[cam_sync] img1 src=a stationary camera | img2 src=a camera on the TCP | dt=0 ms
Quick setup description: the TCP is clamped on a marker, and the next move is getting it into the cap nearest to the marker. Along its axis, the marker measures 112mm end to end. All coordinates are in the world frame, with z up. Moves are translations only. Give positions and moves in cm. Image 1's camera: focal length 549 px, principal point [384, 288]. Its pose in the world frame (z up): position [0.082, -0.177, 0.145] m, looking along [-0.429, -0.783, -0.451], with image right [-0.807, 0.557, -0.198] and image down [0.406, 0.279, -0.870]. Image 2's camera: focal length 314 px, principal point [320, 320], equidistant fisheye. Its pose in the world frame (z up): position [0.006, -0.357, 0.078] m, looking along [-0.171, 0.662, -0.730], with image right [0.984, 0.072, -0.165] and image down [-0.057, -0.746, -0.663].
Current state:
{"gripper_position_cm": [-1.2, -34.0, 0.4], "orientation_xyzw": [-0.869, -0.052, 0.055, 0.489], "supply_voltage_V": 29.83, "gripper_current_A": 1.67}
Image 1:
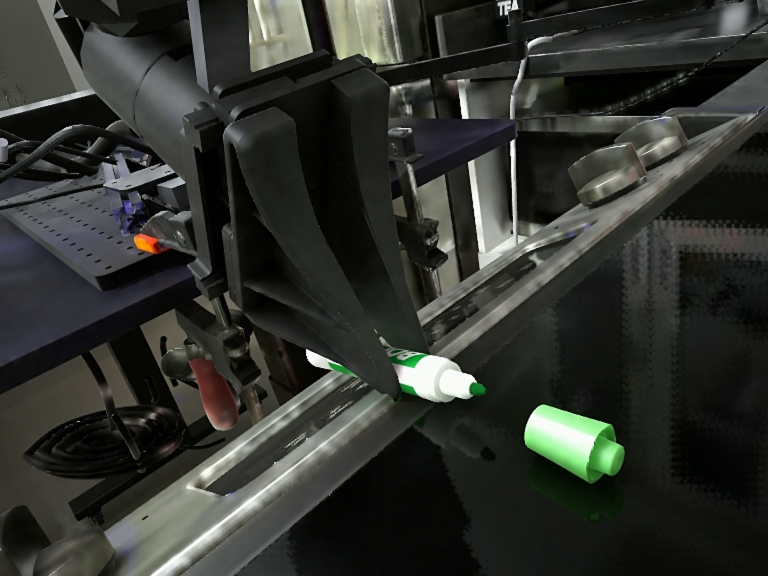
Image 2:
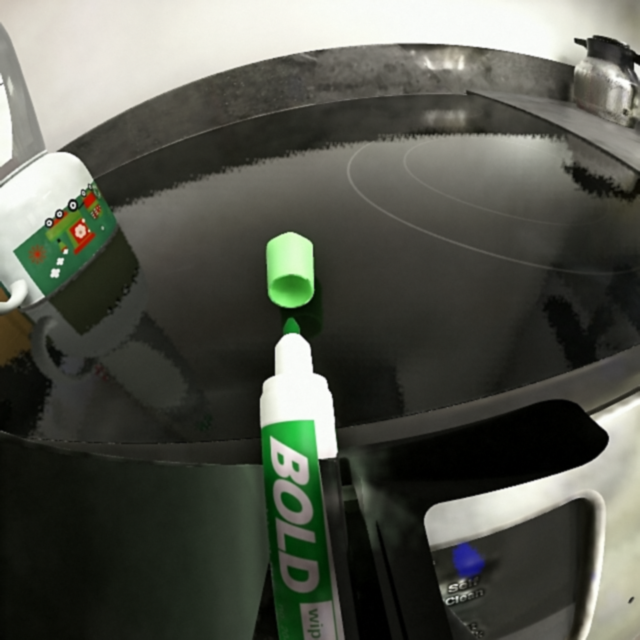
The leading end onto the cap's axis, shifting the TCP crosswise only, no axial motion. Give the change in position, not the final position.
[-0.1, 0.0, -0.7]
